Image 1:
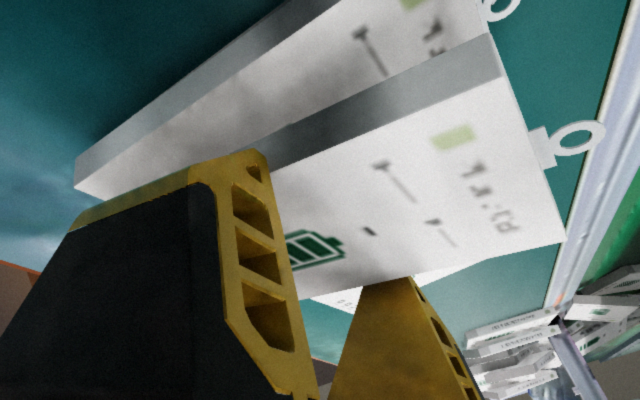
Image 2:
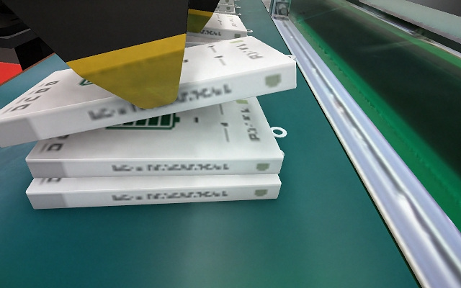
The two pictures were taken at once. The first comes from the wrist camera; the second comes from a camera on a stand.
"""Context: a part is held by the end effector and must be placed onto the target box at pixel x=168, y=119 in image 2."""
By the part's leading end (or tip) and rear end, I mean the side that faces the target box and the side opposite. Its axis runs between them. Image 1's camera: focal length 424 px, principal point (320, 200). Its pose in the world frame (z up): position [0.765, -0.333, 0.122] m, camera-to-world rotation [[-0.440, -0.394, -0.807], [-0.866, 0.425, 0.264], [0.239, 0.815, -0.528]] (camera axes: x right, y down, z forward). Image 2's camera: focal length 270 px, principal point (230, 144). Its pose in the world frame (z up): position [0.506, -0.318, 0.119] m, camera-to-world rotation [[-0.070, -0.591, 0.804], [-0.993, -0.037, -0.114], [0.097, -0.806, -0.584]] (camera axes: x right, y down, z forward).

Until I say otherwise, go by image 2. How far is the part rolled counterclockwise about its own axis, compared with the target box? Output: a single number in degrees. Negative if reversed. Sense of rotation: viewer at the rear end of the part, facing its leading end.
4

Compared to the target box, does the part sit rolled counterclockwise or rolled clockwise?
counterclockwise

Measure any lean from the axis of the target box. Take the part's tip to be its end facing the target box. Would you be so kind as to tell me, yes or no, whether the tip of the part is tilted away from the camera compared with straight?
No

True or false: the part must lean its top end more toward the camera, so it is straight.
True

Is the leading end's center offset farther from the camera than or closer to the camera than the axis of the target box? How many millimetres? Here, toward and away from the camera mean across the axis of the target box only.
5 mm closer

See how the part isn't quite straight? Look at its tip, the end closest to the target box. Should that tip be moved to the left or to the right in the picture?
Left

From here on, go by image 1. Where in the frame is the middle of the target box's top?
(303, 145)

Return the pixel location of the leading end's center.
(319, 210)

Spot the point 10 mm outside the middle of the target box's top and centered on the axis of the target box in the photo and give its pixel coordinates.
(310, 167)

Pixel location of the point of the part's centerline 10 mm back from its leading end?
(318, 237)

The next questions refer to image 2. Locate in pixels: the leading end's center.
(159, 89)

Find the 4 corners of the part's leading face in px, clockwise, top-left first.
(0, 149), (63, 90), (253, 54), (296, 88)

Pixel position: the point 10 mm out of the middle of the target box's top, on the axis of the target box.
(167, 105)

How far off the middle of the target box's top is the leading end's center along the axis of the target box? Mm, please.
23 mm

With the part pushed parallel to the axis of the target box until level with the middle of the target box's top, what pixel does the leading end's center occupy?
(161, 124)

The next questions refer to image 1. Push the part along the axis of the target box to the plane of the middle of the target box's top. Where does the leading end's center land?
(303, 157)
